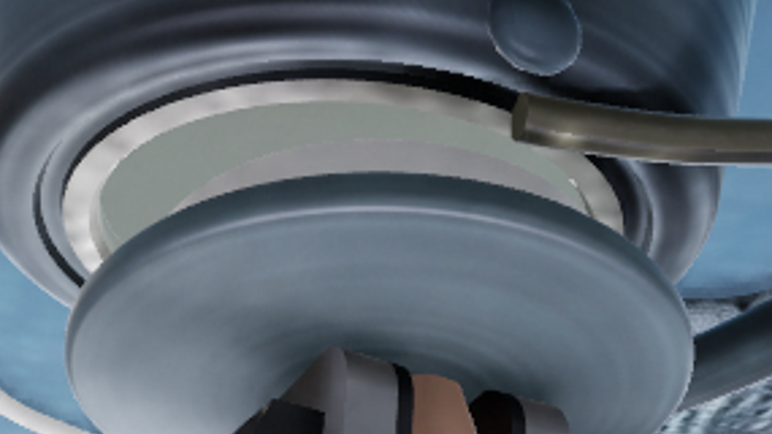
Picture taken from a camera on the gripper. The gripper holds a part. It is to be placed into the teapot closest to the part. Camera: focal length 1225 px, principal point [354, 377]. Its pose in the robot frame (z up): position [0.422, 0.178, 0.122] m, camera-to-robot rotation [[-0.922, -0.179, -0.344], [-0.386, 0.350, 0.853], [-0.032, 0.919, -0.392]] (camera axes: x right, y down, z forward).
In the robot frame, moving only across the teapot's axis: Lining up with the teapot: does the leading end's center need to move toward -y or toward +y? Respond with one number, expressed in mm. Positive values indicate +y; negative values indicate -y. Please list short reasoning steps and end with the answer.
Move to the right ≈ -3.8 mm, along [-0.93, -0.38, 0.00]
Move further from the camera ≈ 2.2 mm, along [-0.38, 0.93, 0.00]
y: -3.8 × -0.38 + 2.2 × 0.93 = 3.5 mm
Final answer: 3.5

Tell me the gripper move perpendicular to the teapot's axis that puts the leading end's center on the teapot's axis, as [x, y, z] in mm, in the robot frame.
[2.7, 3.5, 0.0]

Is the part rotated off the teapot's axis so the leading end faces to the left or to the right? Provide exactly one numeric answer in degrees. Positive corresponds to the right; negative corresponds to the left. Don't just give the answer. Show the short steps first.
Leading end at [377, 290]
10 mm back along its center line: [377, 373]
If it were straight, that would be at [375, 378]
The difference has a component of 1.9 px to the right
At about 9.91 px/mm, that's 1.9 / 9.91 = 0.2 mm
Its rear end leans asin(0.2 / 10) = 1° that way, so its leading end points to the left
Final answer: -1

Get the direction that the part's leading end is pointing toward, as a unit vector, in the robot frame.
[-0.03, 0.12, -0.99]

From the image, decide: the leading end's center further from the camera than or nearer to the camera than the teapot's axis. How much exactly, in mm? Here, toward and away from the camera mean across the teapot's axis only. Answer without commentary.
2.2 mm nearer

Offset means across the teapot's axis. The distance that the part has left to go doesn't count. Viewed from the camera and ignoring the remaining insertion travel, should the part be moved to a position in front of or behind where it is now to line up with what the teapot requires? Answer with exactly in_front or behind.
behind

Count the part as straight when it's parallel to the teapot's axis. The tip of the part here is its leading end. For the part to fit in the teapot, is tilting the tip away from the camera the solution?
No

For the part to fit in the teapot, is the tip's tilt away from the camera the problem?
Yes

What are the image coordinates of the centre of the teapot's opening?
[342, 251]

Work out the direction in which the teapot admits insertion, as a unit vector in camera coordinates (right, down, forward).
[0.03, -0.92, 0.39]

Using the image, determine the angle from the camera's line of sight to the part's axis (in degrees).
56

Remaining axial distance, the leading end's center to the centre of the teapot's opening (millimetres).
5.7 mm

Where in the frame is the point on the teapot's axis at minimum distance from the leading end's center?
[340, 298]
